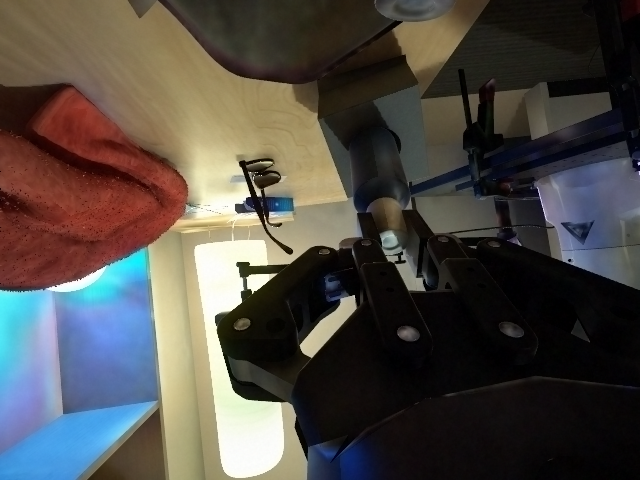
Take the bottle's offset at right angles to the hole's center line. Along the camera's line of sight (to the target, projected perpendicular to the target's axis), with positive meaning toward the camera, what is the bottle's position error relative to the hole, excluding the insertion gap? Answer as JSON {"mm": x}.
{"mm": 5.8}
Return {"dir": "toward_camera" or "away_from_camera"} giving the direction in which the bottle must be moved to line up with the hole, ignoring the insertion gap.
{"dir": "away_from_camera"}
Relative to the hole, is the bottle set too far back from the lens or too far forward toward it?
Too far forward toward the lens, 5.8 mm.
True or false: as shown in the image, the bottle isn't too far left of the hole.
False
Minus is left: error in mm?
-2.9 mm
